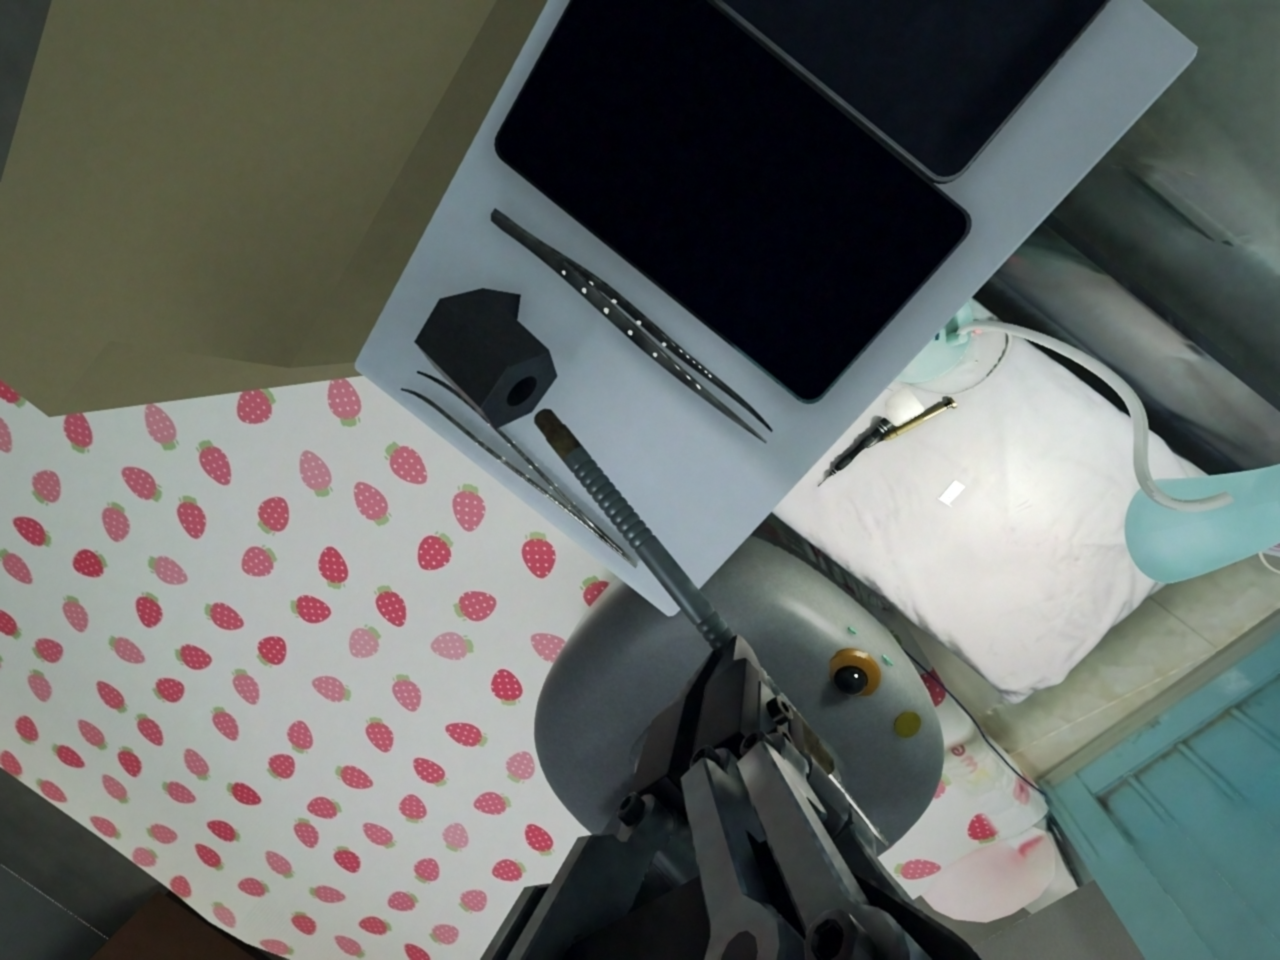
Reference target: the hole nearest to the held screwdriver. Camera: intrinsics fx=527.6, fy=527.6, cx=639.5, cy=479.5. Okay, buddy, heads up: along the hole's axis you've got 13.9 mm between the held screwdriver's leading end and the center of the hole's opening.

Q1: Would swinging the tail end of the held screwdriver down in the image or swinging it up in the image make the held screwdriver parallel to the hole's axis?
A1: up
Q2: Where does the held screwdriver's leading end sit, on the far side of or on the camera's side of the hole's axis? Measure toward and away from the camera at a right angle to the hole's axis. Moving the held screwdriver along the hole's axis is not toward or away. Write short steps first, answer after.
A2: Leading end at [540, 413], hole at [522, 391]
Gap along the axis ≈ 13.9 mm
Pushed straight in, it lands at [513, 387]
Its miss has a component of 9.0 px towards the camera
Scale that way ≈ 1.44 px/mm
Offset = 9.0 / 1.44 = 6.2 mm
So: camera's side
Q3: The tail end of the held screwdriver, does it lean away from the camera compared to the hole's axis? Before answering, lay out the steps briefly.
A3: If it were straight, the held screwdriver would be seen about 65° from end-on
It's seen about 68° from end-on
Its tail end leans 68 - 65 = 3° away from the camera, so its leading end points towards the camera
So: yes
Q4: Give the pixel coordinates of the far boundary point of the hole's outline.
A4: [528, 397]
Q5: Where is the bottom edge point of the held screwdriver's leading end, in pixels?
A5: [532, 420]
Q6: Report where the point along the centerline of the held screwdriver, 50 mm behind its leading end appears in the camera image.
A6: [634, 530]
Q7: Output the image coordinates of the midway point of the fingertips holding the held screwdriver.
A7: [734, 645]
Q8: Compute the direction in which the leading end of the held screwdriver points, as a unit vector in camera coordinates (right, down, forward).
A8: [-0.63, -0.76, 0.16]
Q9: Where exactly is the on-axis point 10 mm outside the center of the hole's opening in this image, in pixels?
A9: [540, 409]
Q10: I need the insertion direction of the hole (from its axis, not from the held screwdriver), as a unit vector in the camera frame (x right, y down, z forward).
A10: [-0.71, -0.68, 0.22]
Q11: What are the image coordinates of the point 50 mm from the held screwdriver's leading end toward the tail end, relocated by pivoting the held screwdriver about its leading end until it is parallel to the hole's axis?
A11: [647, 517]
